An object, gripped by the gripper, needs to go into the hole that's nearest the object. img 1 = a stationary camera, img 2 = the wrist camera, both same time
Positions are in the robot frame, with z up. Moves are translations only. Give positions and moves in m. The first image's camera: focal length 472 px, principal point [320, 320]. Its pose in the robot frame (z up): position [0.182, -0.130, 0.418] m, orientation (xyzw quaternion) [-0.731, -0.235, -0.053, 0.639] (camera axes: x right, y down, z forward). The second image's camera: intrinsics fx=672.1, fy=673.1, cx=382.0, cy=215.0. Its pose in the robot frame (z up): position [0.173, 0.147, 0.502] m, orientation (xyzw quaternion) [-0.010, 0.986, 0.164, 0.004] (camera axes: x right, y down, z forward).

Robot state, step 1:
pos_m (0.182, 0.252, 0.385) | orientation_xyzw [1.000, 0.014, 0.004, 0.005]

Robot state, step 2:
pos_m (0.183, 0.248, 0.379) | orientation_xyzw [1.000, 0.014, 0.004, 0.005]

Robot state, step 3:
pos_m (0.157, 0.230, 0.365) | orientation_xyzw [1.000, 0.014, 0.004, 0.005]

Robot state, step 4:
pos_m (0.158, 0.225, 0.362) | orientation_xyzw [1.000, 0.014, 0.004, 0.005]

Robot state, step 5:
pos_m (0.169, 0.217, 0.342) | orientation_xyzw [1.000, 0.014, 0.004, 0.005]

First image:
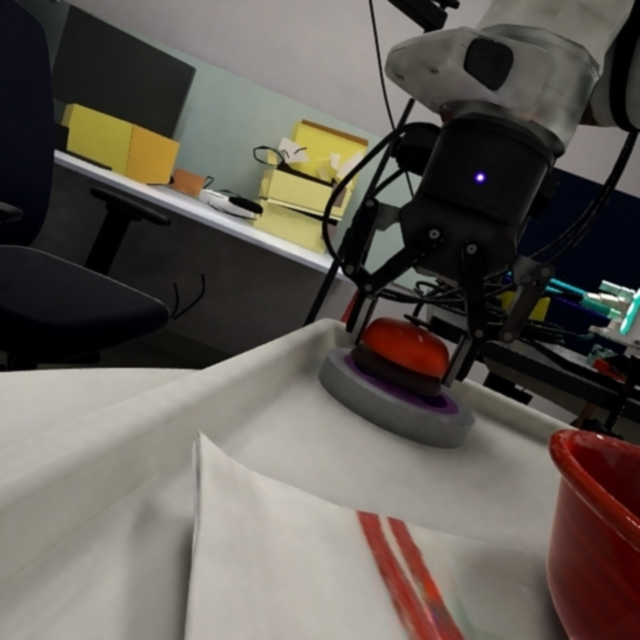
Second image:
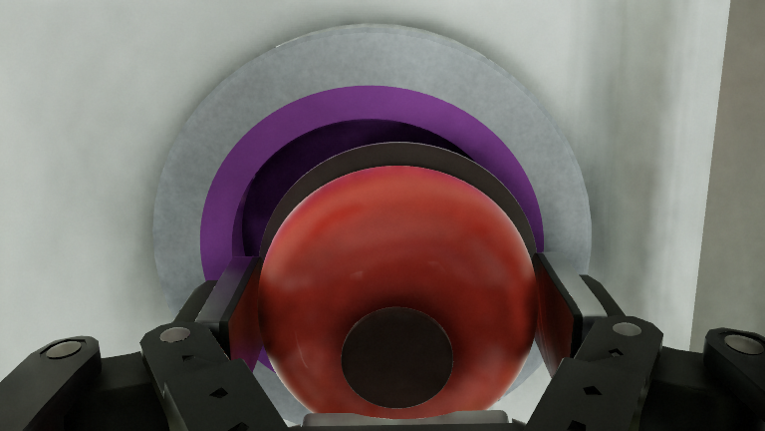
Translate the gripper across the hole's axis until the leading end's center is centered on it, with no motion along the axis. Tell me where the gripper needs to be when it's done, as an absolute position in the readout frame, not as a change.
(0.176, 0.214, 0.342)

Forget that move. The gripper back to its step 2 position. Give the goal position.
(0.183, 0.248, 0.379)
